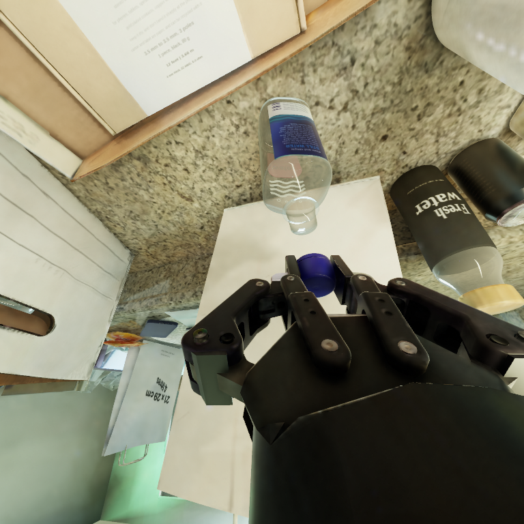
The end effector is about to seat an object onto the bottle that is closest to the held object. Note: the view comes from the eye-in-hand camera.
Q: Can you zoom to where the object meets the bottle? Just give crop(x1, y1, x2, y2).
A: crop(240, 180, 370, 310)
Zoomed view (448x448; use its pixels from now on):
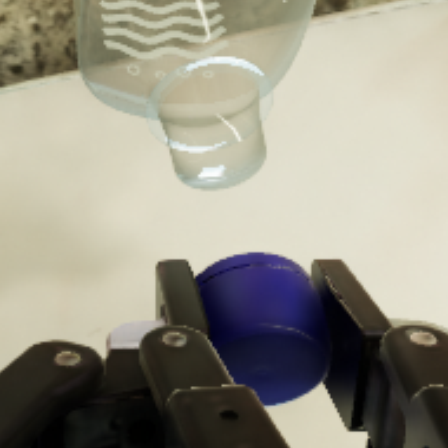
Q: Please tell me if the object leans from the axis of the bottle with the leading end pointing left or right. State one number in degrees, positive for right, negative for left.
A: 0.7
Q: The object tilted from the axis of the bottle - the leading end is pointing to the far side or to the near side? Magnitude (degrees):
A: 12.3° to the far side
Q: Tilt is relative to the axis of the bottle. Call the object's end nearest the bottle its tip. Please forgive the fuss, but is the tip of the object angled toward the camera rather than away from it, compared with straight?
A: No
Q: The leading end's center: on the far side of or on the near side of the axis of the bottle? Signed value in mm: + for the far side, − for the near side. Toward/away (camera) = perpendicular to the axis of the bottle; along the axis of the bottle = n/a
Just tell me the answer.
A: 3.7
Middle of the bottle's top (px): [219, 161]
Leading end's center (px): [247, 295]
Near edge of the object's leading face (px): [238, 251]
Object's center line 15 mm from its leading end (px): [257, 347]
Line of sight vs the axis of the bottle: 50.1°
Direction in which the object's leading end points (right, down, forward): [0.02, -0.72, 0.69]
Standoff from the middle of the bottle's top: 37.1 mm
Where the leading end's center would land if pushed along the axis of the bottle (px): [222, 170]
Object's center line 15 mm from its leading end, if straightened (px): [259, 354]
